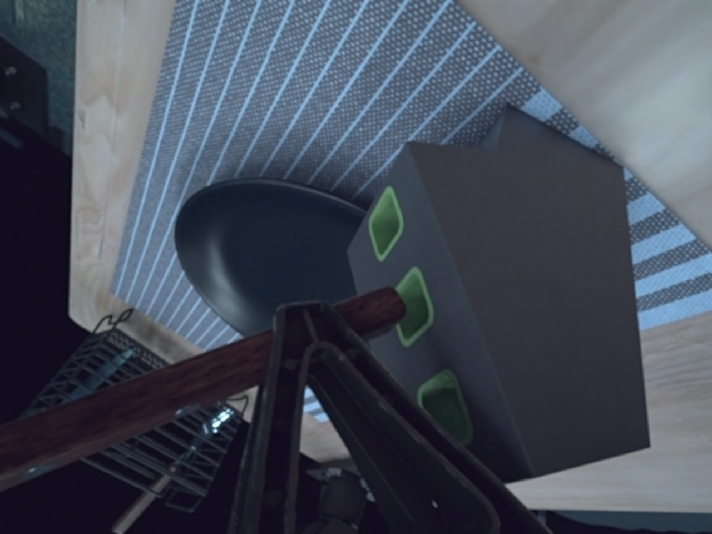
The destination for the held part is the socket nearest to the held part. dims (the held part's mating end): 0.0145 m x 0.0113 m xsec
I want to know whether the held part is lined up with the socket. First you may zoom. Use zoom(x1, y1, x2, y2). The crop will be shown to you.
zoom(290, 180, 480, 370)
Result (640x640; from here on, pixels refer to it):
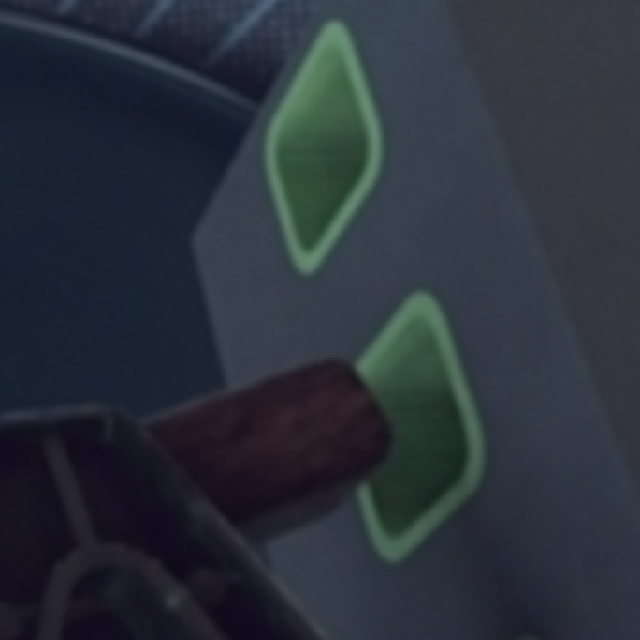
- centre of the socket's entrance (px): (404, 429)
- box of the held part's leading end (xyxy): [298, 353, 404, 499]
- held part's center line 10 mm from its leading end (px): (259, 463)
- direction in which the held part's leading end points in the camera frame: [0.82, -0.25, 0.52]
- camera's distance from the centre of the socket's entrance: 14.1 cm
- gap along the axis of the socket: 10 mm
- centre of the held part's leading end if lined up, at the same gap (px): (316, 435)
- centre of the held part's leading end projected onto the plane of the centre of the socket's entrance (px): (440, 423)
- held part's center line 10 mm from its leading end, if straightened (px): (247, 434)
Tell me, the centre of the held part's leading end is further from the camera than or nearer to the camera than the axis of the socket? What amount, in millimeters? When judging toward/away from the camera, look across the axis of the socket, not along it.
7 mm nearer
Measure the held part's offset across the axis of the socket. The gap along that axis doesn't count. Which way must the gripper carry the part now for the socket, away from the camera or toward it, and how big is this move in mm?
Away from the camera, 7 mm.
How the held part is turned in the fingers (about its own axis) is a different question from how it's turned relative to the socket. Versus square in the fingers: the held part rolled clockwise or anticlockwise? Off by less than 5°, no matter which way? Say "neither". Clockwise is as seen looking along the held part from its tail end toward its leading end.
neither
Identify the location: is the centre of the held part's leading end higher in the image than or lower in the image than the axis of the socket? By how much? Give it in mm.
0 mm
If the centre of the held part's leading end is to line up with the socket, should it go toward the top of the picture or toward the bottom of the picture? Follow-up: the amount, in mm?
0 mm
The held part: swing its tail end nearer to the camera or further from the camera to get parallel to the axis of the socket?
further
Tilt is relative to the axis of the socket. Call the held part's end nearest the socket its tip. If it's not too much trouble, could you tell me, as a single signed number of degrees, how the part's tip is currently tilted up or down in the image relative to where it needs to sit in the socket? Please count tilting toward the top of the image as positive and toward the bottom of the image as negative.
+14.9°
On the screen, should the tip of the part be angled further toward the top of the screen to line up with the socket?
No
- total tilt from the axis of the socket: 17.0°
